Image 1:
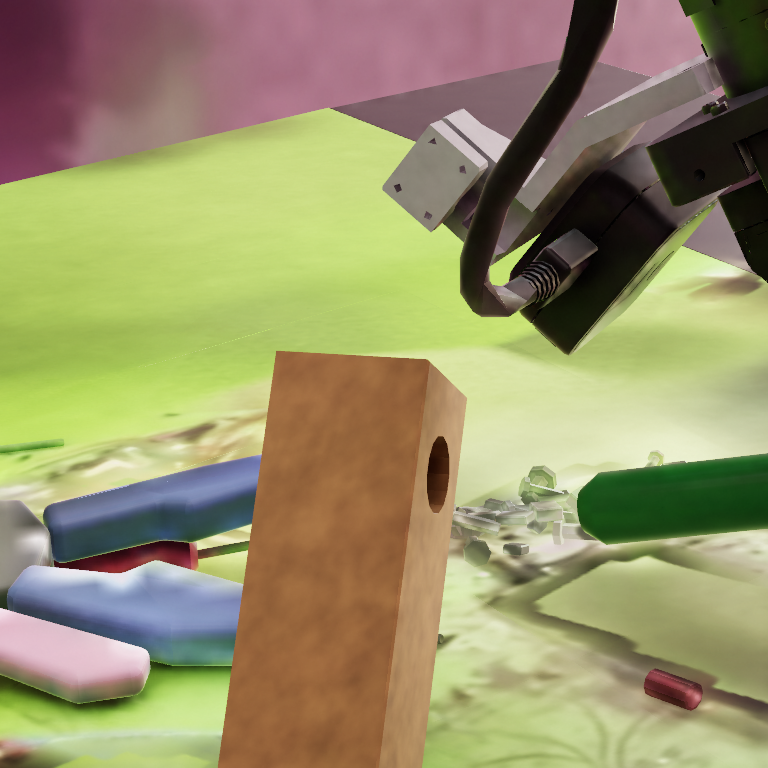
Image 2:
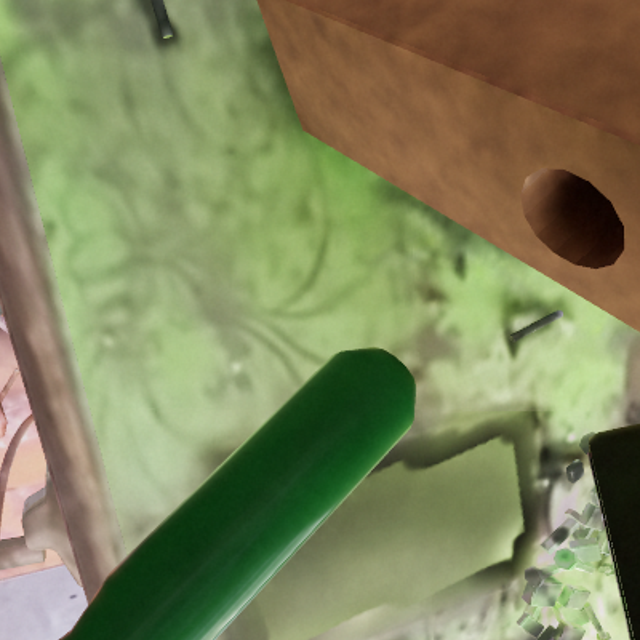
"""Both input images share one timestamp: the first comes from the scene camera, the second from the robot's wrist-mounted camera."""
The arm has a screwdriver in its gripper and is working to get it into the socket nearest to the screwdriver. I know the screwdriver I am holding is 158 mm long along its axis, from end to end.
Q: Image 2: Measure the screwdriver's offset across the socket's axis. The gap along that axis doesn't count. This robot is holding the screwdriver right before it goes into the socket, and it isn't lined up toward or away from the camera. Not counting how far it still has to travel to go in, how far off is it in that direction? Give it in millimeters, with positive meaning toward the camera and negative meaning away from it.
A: -8.1 mm
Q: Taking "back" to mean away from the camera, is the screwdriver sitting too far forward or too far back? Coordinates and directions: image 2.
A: too far back
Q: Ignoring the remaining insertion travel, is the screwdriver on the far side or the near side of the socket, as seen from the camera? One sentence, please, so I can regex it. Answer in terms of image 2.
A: It is on the far side.
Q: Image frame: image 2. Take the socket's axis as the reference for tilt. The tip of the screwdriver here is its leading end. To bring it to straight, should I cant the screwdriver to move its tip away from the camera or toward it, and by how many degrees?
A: Tip toward the camera, 13°
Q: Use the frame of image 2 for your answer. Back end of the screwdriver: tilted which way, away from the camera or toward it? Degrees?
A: Toward the camera, 13°
